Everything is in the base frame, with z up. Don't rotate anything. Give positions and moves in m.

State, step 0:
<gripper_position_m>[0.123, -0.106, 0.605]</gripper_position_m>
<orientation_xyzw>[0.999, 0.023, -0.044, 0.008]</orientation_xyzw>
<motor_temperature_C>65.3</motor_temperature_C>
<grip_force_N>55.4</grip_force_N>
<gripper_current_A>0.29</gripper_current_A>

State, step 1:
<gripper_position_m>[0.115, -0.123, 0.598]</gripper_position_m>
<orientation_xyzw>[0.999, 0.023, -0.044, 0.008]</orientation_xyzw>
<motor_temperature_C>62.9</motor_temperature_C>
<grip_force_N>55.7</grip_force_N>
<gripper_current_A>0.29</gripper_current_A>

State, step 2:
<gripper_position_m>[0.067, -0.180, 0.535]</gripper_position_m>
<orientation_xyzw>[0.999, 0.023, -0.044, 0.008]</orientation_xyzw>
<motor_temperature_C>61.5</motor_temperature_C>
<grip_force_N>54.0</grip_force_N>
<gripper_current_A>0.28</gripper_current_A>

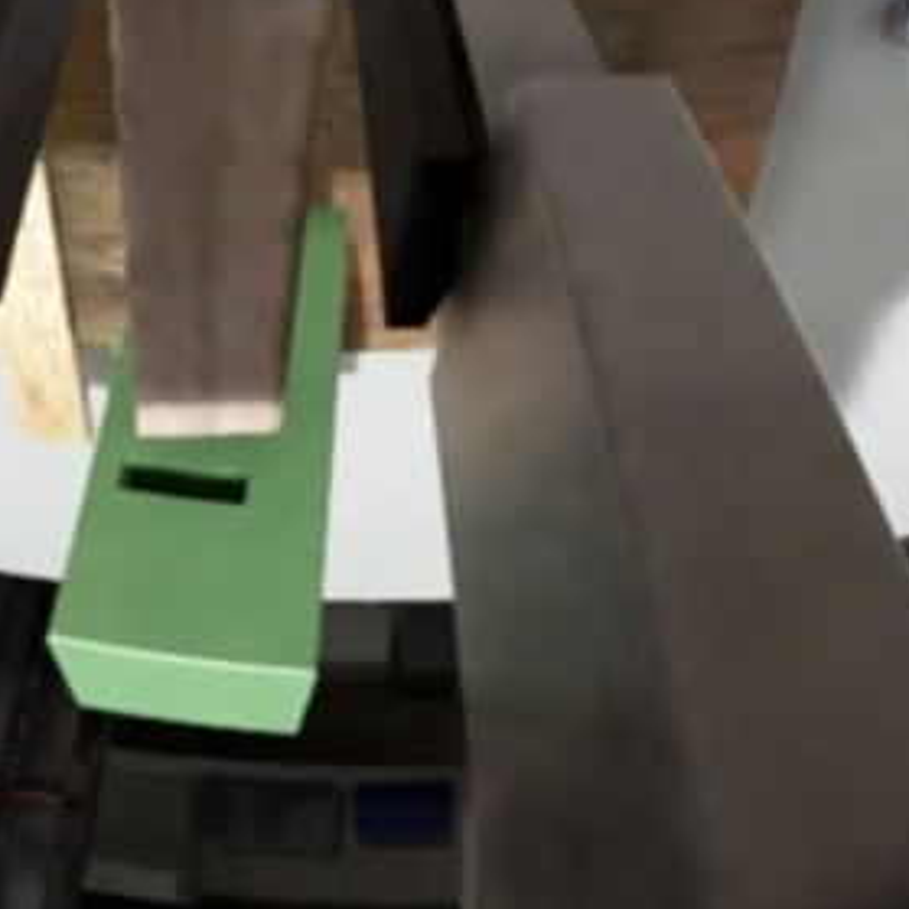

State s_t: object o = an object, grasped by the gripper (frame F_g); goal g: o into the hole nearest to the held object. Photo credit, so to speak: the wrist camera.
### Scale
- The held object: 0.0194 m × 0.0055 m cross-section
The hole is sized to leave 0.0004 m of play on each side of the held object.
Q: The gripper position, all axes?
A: [0.067, -0.180, 0.535]
